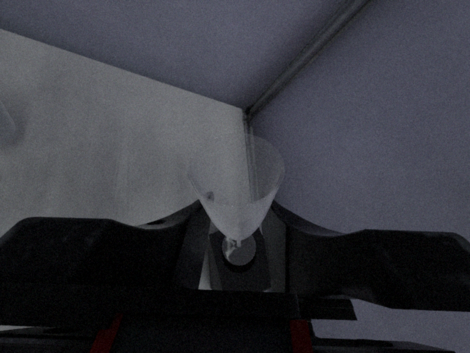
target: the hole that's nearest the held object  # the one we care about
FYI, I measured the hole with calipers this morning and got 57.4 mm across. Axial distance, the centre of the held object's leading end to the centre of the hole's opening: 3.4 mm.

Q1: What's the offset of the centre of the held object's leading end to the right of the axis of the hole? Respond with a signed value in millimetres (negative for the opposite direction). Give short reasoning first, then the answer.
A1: Leading end at (238, 245), hole at (238, 252)
Gap along the axis ≈ 3.4 mm
Pushed straight in, it lands at (238, 246)
Its miss has a component of 0.4 px to the right
Scale that way ≈ 0.6 px/mm
Offset = 0.4 / 0.6 = 0.7 mm
So: 0.7

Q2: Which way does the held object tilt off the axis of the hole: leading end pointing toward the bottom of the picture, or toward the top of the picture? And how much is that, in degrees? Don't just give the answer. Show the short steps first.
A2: Leading end at (238, 245)
50 mm back along its center line: (238, 237)
If it were straight, that would be at (238, 235)
The difference has a component of 2.1 px toward the bottom of the picture
At about 0.72 px/mm, that's 2.1 / 0.72 = 2.9 mm
Its rear end leans asin(2.9 / 50) = 3° that way, so its leading end points toward the top of the picture
So: Up, 3 deg

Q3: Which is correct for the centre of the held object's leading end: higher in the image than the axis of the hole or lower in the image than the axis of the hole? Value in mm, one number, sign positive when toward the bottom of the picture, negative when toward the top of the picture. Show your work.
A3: Leading end at (238, 245), hole at (238, 252)
Gap along the axis ≈ 3.4 mm
Pushed straight in, it lands at (238, 246)
Its miss has a component of 5.8 px toward the top of the picture
Scale that way ≈ 0.65 px/mm
Offset = 5.8 / 0.65 = 8.9 mm
So: -8.9

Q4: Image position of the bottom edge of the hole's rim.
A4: (238, 272)

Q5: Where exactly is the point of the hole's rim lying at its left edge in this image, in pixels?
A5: (221, 252)

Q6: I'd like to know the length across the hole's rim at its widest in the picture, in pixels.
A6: 38 px

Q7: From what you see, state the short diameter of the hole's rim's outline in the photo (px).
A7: 35 px

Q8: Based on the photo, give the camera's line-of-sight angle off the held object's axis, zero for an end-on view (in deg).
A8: 12 deg

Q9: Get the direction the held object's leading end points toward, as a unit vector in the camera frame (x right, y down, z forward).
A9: [0.03, 0.60, 0.80]

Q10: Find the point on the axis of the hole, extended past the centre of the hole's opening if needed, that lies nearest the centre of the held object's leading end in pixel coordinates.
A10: (238, 251)
